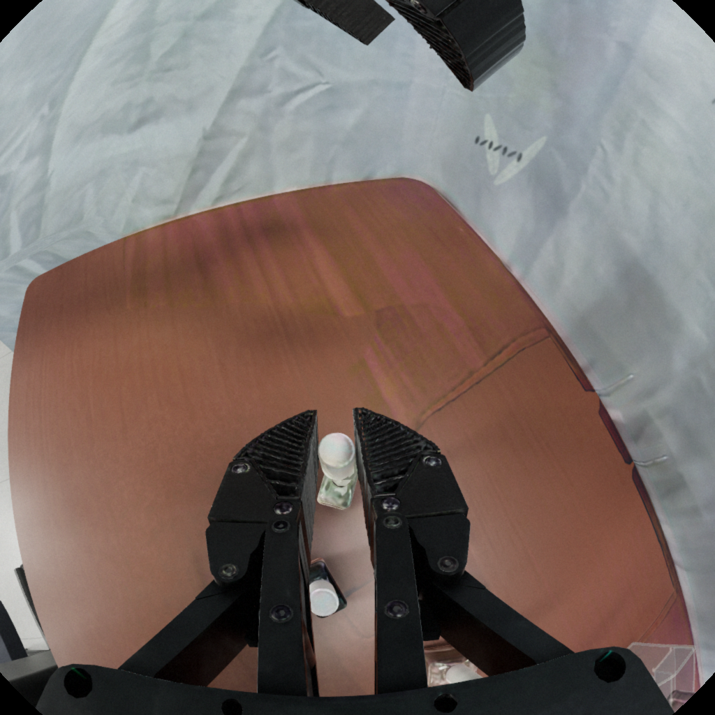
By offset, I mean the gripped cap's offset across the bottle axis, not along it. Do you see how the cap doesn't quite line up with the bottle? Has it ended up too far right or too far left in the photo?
It's ended up too far left.

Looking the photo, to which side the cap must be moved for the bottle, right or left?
Right

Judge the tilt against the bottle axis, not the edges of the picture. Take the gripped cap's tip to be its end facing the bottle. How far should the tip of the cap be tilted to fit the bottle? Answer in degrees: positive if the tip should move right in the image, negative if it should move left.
-6°

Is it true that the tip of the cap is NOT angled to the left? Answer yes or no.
yes
